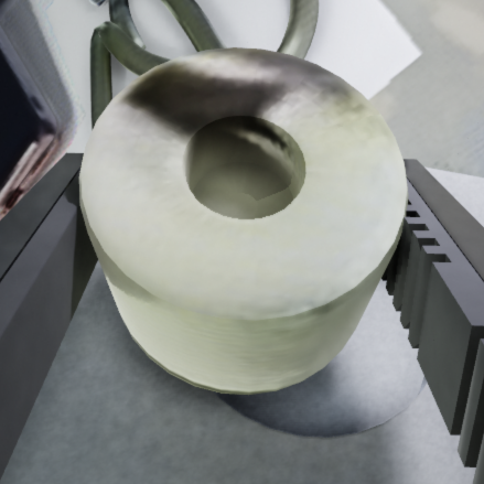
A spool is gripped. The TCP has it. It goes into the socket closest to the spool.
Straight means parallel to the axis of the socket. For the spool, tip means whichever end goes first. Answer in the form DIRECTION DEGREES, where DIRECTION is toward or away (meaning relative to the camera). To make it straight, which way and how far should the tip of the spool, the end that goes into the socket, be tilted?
toward 5

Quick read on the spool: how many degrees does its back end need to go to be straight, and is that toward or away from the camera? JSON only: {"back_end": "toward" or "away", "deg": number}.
{"back_end": "away", "deg": 5}

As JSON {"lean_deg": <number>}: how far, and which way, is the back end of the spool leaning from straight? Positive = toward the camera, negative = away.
{"lean_deg": 5}

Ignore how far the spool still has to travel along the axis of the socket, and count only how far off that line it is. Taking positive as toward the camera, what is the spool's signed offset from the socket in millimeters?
-0.9 mm

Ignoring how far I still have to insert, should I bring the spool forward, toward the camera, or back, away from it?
I should bring it forward.

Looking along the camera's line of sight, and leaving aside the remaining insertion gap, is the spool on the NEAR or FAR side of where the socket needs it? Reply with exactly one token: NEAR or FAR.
FAR

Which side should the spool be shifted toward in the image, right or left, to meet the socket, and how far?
Right, 12.2 mm

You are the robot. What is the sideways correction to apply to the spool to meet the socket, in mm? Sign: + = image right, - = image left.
+12.2 mm
